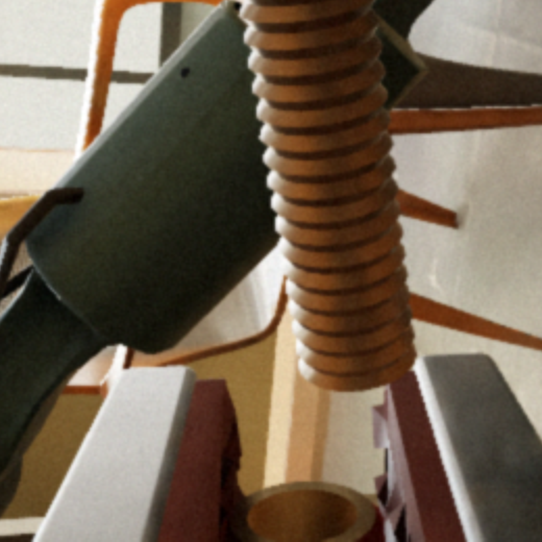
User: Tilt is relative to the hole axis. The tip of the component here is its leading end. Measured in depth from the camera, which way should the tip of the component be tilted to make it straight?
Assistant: Toward the camera
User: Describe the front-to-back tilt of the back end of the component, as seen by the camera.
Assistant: Leaning toward the camera
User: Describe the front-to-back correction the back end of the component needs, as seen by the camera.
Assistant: Leaning away from the camera
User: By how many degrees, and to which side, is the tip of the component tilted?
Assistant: 6° to the right
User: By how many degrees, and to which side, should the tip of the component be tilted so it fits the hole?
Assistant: 6° to the left
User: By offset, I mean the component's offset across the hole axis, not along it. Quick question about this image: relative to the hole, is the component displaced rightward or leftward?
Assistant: It's displaced rightward.
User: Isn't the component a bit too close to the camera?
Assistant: Yes
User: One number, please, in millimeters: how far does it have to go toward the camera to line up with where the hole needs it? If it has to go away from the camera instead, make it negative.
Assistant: -3.6 mm
